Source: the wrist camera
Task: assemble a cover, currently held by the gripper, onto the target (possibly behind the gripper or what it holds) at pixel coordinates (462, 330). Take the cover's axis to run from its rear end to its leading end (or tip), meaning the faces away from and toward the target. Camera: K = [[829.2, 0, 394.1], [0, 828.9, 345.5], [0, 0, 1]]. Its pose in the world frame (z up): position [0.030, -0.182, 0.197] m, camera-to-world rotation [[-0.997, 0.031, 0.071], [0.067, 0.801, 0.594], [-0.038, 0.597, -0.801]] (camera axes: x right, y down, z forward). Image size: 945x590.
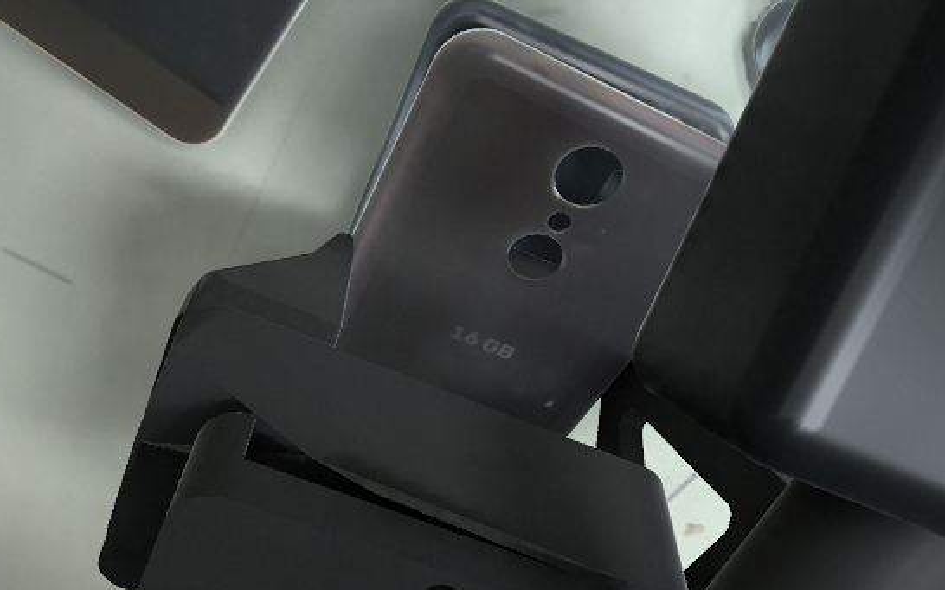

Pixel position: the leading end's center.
(460, 353)
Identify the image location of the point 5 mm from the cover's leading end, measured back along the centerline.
(459, 367)
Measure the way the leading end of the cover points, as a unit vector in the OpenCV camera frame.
[0.10, -0.64, 0.76]
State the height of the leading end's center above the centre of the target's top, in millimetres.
9 mm
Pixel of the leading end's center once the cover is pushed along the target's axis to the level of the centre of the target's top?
(459, 331)
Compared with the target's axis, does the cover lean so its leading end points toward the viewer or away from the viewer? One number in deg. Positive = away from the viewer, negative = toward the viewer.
-2.8
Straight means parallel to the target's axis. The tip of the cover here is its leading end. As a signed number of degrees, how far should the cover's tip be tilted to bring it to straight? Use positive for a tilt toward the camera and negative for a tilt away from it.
-2.8°
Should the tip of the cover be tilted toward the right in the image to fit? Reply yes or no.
no
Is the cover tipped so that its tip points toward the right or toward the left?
Its tip points toward the right.
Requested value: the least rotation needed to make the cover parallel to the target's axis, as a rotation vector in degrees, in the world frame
[3, -4, 0]
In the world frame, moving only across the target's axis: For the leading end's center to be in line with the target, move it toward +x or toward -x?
-x
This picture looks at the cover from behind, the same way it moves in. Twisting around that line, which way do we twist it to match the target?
Counterclockwise.
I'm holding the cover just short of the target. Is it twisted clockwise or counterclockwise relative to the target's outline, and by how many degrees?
Clockwise, 1.7 degrees.
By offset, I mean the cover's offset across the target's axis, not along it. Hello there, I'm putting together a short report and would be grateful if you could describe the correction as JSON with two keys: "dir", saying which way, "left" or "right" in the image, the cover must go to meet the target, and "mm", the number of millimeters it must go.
{"dir": "right", "mm": 1}
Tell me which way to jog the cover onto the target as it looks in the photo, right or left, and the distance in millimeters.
Right, 1 millimeter
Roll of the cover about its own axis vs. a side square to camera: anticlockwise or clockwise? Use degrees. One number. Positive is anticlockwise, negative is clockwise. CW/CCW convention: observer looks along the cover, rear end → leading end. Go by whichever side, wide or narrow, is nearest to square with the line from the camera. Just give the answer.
-22.9
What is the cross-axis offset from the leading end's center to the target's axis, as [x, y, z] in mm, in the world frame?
[-0.8, -0.4, 0.0]
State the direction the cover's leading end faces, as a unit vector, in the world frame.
[-0.07, -0.05, -1.00]
